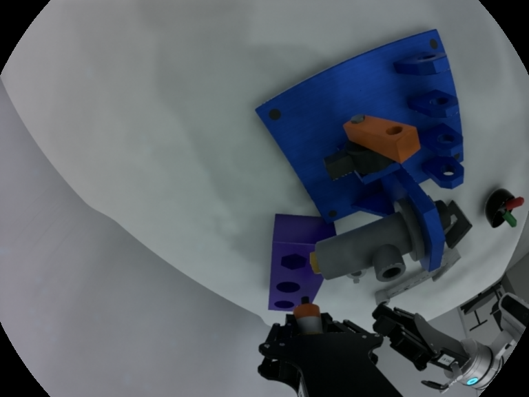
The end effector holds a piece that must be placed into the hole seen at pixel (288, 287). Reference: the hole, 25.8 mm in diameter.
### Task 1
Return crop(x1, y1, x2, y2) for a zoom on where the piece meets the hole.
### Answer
crop(260, 270, 360, 370)
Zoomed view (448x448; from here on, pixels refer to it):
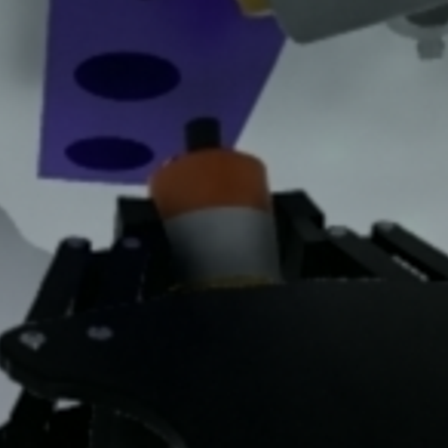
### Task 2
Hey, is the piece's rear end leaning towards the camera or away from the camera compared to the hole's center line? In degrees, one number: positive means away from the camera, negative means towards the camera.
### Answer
-3
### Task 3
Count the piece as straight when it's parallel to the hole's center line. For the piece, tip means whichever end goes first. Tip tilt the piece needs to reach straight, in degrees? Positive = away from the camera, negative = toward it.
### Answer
-3°
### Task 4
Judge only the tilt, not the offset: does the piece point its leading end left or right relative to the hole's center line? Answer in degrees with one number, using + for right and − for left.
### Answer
-5
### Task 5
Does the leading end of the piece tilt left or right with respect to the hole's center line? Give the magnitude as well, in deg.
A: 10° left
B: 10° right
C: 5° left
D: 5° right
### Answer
C
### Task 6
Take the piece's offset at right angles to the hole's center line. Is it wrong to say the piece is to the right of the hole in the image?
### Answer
No
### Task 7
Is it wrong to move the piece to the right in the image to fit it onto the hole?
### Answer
Yes
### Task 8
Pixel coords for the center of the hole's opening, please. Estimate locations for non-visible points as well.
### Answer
(127, 77)
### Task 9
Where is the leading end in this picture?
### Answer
(201, 124)
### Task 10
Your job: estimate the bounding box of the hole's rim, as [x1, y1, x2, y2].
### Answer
[73, 51, 180, 101]
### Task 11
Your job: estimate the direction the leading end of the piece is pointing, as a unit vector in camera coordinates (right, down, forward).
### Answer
[0.03, -0.54, 0.84]
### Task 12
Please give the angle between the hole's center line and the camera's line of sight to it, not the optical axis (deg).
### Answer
62°
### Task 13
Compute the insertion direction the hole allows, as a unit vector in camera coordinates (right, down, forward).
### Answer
[0.11, -0.59, 0.80]
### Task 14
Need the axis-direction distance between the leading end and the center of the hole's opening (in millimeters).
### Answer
11.8 mm
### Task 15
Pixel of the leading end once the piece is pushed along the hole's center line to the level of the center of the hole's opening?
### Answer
(201, 80)
